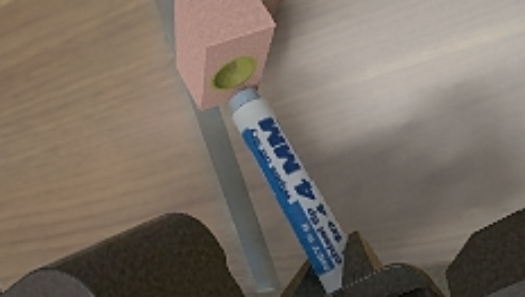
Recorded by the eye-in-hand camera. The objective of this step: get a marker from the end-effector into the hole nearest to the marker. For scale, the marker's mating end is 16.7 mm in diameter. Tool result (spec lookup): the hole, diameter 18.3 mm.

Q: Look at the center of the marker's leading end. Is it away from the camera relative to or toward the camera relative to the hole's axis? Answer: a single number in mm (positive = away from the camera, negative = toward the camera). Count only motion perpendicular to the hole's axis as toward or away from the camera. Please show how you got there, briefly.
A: Leading end at [238, 90], hole at [234, 74]
Gap along the axis ≈ 1.5 mm
Pushed straight in, it lands at [237, 87]
Its miss has a component of 13.1 px away from the camera
Scale that way ≈ 1.14 px/mm
Offset = 13.1 / 1.14 = 11.5 mm
So: 11.5
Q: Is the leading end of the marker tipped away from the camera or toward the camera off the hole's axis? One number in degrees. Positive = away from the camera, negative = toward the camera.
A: -5
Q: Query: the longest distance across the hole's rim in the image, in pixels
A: 45
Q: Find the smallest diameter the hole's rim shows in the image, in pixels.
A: 22
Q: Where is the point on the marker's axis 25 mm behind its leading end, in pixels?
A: [266, 139]
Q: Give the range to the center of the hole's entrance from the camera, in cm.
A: 19.1 cm
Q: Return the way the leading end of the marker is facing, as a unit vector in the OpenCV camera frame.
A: [-0.49, -0.86, 0.15]
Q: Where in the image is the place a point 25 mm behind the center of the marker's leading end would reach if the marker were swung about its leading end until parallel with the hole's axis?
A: [266, 138]
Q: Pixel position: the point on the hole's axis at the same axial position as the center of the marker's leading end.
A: [235, 77]
